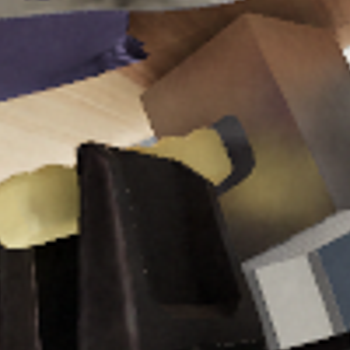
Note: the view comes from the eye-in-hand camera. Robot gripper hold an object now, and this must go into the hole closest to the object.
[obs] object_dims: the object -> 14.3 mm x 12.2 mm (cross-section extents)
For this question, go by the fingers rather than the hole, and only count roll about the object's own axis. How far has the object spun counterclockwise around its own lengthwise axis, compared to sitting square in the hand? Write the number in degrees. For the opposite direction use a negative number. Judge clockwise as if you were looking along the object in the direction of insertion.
4

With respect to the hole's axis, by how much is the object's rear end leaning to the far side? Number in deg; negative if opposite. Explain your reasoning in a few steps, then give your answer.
If it were straight, the object would be seen about 37° from end-on
It's seen about 37° from end-on
Its rear end leans 37 - 37 = 0°
Answer: 0

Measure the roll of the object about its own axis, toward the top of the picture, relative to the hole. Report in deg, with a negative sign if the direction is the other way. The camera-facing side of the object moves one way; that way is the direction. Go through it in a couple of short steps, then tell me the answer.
Across its leading end, its midline runs from (195, 138) to (217, 184)
Matched to the hole, that would run from (194, 138) to (217, 183)
So it's rolled about 2° toward the bottom of the picture
Answer: -2

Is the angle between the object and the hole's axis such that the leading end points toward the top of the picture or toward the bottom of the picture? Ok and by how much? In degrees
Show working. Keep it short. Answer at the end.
Leading end at (206, 161)
50 mm back along its center line: (26, 207)
If it were straight, that would be at (20, 166)
The difference has a component of 40.6 px toward the bottom of the picture
At about 5.97 px/mm, that's 40.6 / 5.97 = 6.8 mm
Its rear end leans asin(6.8 / 50) = 8° that way, so its leading end points toward the top of the picture
Answer: 8 degrees up

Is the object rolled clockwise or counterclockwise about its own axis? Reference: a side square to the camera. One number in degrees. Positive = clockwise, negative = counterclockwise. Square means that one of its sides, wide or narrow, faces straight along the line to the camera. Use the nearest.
-13

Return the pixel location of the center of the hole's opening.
(219, 157)

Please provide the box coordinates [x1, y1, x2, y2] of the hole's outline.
[185, 115, 255, 199]

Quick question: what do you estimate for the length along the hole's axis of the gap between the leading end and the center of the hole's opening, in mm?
1.7

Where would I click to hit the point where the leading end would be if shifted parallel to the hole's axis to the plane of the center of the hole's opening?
(211, 160)

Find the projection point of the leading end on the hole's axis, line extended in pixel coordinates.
(214, 158)
